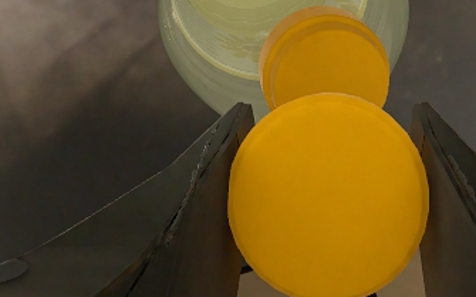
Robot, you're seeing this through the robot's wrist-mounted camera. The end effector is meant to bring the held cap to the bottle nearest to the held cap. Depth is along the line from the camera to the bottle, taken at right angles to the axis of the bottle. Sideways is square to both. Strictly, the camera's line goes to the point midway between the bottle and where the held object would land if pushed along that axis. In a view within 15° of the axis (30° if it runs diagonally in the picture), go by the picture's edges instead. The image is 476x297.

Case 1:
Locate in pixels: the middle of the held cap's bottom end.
[330, 184]
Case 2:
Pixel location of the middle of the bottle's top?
[332, 86]
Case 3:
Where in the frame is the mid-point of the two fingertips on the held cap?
[330, 95]
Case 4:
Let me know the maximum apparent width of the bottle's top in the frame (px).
119 px
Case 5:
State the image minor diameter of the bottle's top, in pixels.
111 px
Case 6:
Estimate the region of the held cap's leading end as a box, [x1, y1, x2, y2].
[239, 92, 421, 280]
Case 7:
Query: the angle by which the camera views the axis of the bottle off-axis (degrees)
22°
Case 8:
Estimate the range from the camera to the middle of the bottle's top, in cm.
16.7 cm
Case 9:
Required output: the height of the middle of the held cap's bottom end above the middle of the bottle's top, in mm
36 mm
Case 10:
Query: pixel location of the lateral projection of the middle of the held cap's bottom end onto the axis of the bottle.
[371, 150]
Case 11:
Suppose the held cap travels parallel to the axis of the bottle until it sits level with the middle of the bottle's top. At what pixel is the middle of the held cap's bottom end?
[299, 113]
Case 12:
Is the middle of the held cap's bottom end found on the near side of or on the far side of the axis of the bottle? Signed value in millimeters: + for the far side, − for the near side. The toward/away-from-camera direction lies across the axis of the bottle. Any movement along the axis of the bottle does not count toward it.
2
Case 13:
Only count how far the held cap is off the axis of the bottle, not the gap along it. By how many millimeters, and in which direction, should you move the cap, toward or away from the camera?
2 mm toward the camera
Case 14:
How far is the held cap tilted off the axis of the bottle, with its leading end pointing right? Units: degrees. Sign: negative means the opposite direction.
3
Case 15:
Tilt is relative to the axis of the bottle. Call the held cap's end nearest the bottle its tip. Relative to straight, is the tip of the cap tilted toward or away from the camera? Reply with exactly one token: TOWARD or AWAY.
AWAY
